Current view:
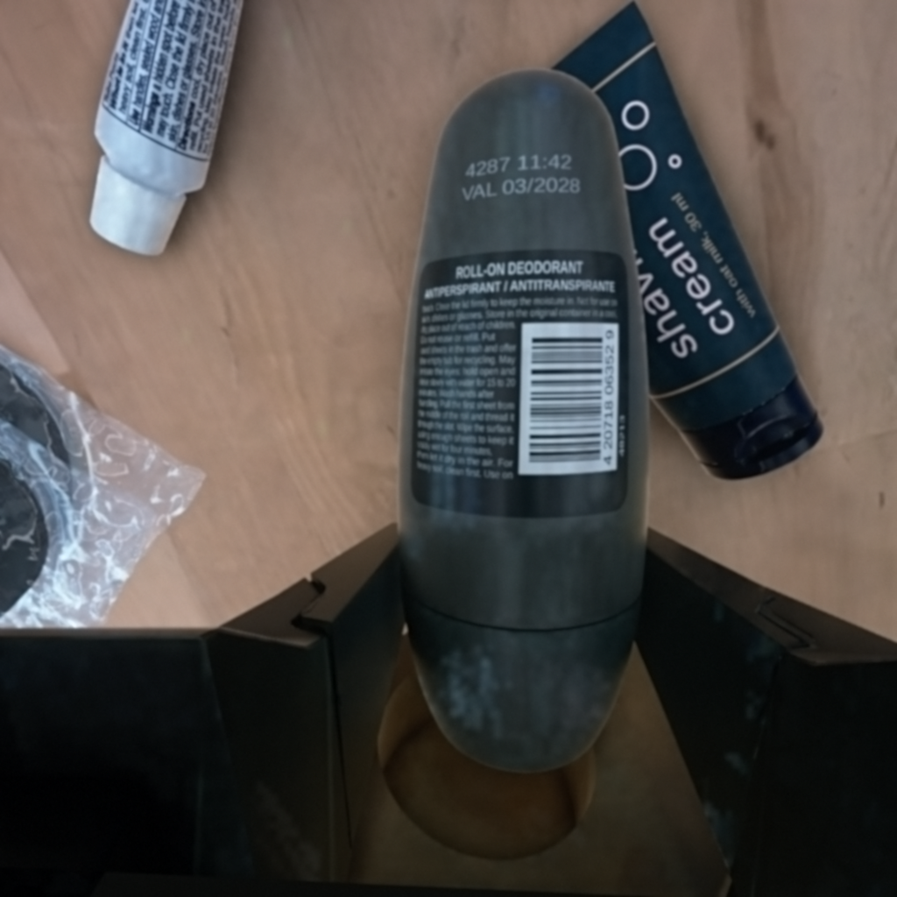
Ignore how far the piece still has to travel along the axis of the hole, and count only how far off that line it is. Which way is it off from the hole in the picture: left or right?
Right
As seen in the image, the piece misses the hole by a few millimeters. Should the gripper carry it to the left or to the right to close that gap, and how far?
To the left, 5.0 mm
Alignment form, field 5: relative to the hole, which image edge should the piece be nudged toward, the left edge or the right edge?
Left edge
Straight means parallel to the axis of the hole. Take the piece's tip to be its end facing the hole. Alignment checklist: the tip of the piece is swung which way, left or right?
right
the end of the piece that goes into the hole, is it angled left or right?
right
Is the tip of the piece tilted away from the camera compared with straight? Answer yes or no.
no
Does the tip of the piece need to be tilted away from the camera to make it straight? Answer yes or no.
yes
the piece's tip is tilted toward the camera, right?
yes
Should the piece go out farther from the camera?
No
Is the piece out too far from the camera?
Yes
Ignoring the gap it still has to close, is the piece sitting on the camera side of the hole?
No
